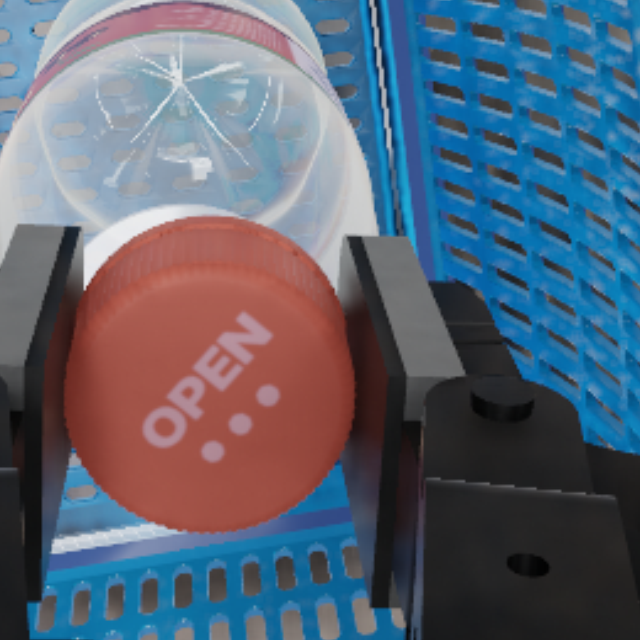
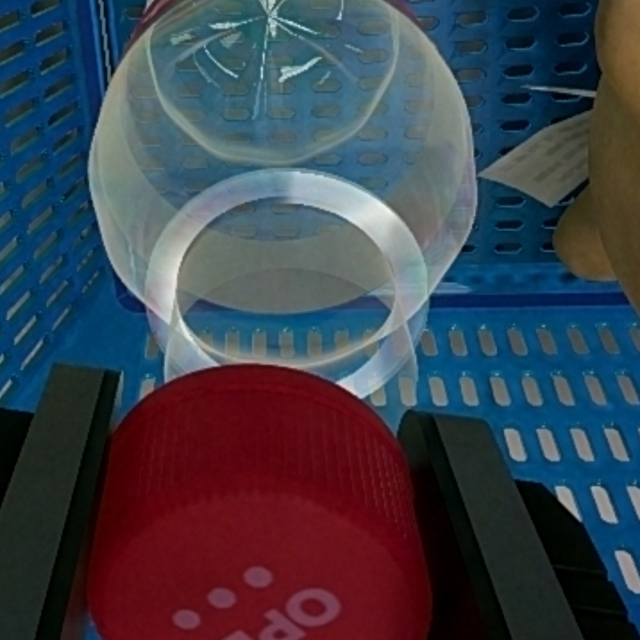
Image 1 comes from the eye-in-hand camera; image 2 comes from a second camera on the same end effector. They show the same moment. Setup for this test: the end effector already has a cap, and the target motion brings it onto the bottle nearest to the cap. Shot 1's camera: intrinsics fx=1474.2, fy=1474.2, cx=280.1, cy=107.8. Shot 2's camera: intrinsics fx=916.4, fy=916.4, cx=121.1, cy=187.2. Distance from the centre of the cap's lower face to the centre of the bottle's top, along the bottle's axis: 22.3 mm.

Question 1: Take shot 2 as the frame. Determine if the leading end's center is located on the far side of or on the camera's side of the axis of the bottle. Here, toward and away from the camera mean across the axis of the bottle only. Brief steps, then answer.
Shot 2: leading end at (253, 487), bottle at (284, 302)
Shot 1: leading end at (209, 346), bottle at (183, 334)
Let g be the gap along the axis, d the offset away from shot 2's camera, and s the offset to the right in shot 2
s ≈ -3.6 mm
In shot 2 it looks 17.5 mm out along the axis: 0.51 g + 0.86 d + 0.03 s = 17.5
In shot 1 it looks 1.4 mm out along the axis: 0.38 g - 0.92 d + 0.11 s = 1.4
Solving: g = 22.3 mm, d = 7.3 mm
=> far side

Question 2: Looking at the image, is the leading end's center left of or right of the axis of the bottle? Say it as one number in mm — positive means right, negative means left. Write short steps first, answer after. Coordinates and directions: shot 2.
Leading end at (253, 487), bottle at (284, 302)
Gap along the axis ≈ 22.3 mm
Pushed straight on, it lands at (253, 355)
Its miss has a component of 31.9 px left
Scale that way ≈ 8.74 px/mm
Offset = 31.9 / 8.74 = 3.6 mm
=> -3.6

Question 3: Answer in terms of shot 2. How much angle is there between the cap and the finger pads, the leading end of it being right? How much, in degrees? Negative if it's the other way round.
0
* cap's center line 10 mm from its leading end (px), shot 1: (210, 384)
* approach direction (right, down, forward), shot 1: [-0.07, -0.23, 0.97]
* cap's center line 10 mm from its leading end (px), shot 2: (254, 570)
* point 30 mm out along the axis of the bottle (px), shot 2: (294, 484)
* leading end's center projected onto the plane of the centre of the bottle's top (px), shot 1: (206, 274)

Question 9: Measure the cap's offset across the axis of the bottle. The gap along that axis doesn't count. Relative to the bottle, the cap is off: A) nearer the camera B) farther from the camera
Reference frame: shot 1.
A

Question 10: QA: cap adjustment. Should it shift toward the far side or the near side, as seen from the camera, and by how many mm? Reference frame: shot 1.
Far side, 7.5 mm
